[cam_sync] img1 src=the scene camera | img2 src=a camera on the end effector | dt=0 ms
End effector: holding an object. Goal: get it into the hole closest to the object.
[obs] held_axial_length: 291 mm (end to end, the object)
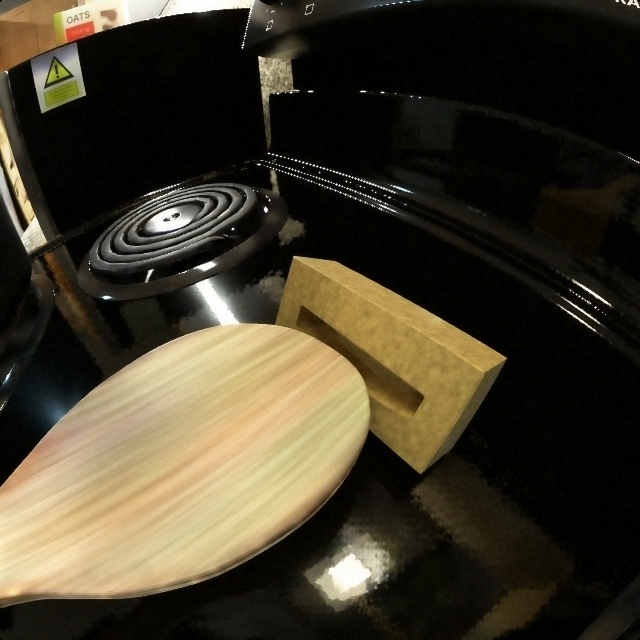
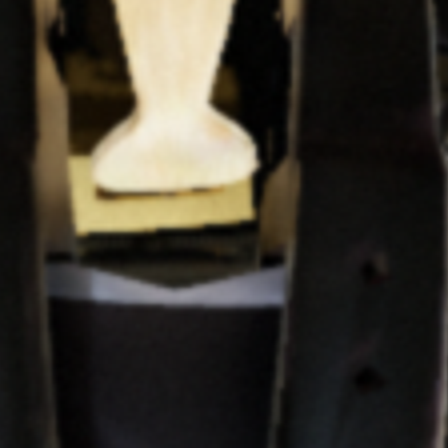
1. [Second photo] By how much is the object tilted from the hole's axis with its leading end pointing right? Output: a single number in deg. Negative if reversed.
12
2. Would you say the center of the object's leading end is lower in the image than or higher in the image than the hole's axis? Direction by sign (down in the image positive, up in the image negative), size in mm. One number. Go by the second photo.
-0.3
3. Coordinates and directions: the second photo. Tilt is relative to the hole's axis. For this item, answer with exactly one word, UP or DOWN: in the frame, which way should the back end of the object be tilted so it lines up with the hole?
DOWN
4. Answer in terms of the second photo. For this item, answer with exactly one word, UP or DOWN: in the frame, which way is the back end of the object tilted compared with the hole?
UP
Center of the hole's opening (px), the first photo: [347, 359]
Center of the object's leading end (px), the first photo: [328, 350]
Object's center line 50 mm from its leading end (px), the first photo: [177, 445]
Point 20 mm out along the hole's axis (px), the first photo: [293, 369]
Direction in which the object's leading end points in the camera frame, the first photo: [0.65, -0.36, 0.67]
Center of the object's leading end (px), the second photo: [174, 185]
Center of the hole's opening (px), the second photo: [159, 185]
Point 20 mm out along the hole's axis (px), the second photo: [169, 188]
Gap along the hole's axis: 3.4 mm
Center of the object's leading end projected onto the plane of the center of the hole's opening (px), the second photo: [172, 184]
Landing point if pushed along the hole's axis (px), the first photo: [336, 349]
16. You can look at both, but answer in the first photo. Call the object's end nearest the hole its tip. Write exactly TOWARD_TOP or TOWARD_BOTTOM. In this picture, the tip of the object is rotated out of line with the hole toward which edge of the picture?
TOWARD_TOP
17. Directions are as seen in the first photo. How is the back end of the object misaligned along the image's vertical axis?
Tilted down
